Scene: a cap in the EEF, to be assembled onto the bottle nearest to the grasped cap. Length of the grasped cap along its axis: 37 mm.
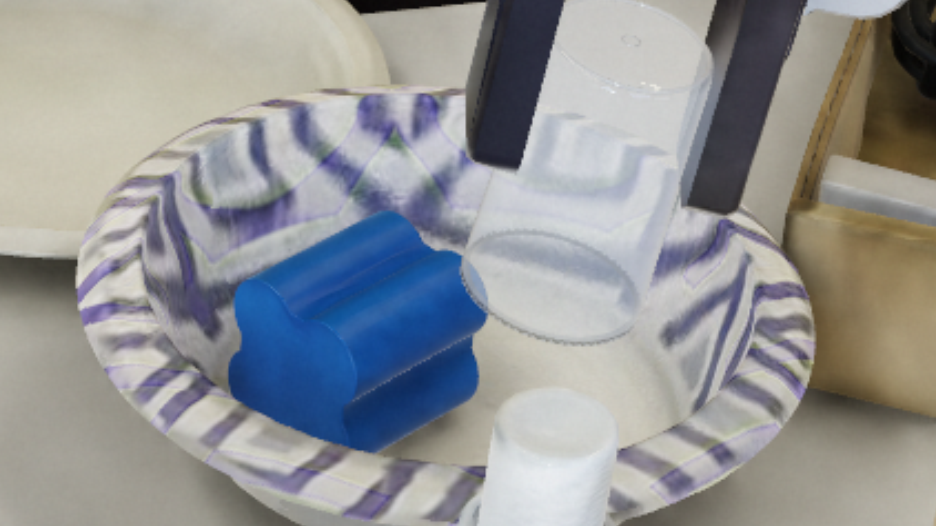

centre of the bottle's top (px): (558, 421)
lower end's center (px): (551, 287)
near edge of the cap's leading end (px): (543, 341)
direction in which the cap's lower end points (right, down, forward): [-0.25, 0.79, 0.56]
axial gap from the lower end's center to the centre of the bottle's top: 23.3 mm
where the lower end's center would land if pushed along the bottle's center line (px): (531, 435)
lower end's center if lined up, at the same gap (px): (578, 273)
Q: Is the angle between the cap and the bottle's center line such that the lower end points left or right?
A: left
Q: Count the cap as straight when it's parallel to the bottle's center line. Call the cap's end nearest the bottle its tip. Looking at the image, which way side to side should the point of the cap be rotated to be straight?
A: Right
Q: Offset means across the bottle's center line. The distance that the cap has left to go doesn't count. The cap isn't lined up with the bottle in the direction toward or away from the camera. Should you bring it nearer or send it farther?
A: Farther
